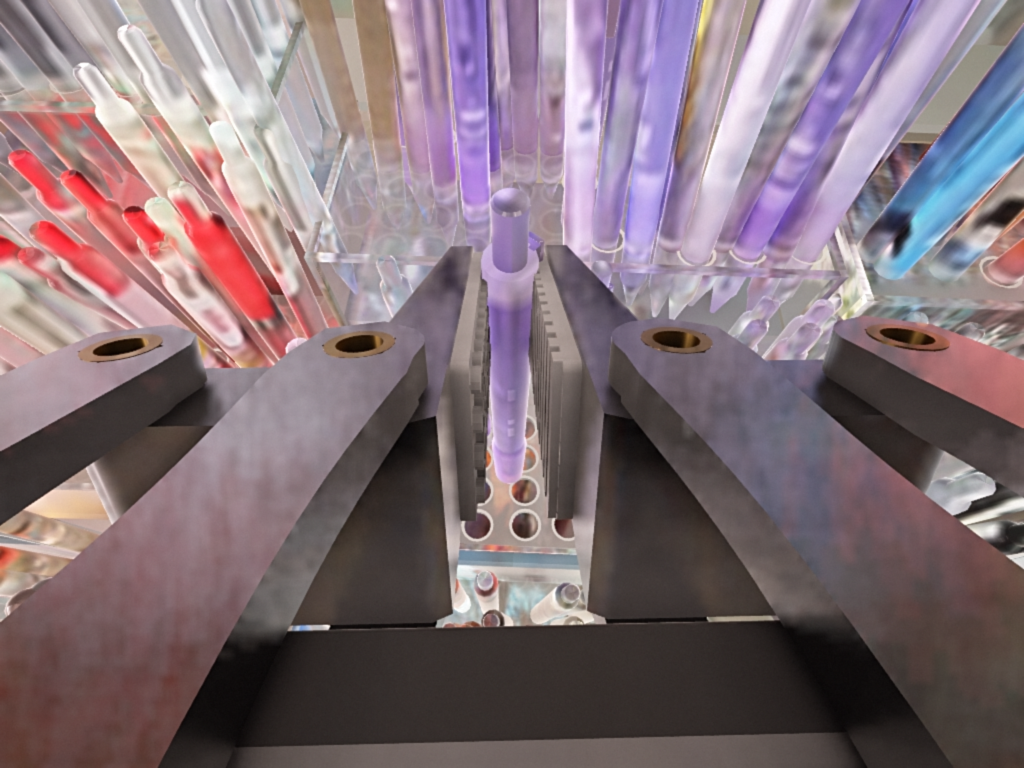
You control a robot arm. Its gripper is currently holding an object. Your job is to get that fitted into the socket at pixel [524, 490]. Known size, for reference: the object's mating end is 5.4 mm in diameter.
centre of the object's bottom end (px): x=509, y=482
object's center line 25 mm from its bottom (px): x=509, y=462
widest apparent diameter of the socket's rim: 26 px
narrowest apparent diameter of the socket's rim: 25 px
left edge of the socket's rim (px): x=511, y=490
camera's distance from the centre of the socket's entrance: 23.2 cm
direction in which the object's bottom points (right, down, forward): [-0.01, 0.46, 0.89]
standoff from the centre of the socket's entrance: 22.7 mm
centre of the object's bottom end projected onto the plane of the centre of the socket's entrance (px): x=508, y=496
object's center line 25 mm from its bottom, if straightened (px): x=509, y=462
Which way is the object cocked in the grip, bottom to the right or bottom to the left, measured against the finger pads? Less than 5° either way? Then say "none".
none
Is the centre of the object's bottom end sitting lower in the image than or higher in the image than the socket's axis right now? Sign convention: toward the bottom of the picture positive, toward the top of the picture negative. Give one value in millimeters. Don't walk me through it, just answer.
2.8
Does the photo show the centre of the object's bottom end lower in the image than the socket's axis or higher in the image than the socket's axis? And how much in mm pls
2.8 mm lower
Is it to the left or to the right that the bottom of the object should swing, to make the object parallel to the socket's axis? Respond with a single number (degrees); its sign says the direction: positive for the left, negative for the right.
0.2
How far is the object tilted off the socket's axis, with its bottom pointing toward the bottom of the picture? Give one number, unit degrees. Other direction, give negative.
0.4
